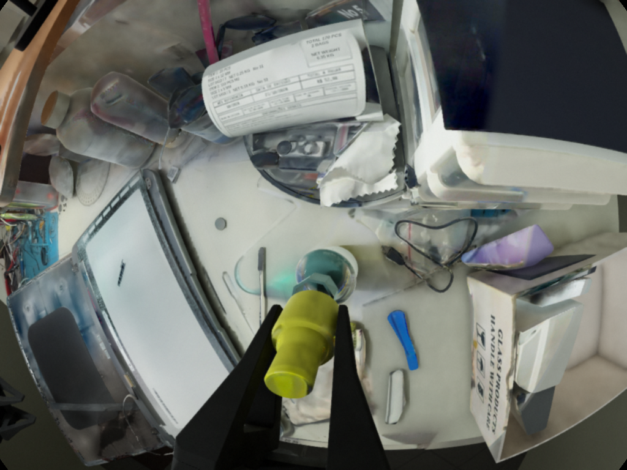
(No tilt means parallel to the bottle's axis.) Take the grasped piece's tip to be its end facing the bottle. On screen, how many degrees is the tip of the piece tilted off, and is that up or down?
15°, up

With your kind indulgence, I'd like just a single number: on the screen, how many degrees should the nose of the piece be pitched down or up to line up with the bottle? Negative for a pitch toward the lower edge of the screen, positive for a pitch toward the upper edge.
-15°

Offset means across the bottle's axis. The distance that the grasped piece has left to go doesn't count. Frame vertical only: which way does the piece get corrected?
Toward the top

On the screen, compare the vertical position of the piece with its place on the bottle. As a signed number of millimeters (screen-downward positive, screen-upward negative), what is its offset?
+4.8 mm

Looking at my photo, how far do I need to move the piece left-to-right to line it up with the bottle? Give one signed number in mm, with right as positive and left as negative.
-2.9 mm

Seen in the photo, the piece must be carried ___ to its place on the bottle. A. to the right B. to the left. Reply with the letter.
B

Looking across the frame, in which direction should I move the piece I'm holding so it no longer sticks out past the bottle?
To the left.
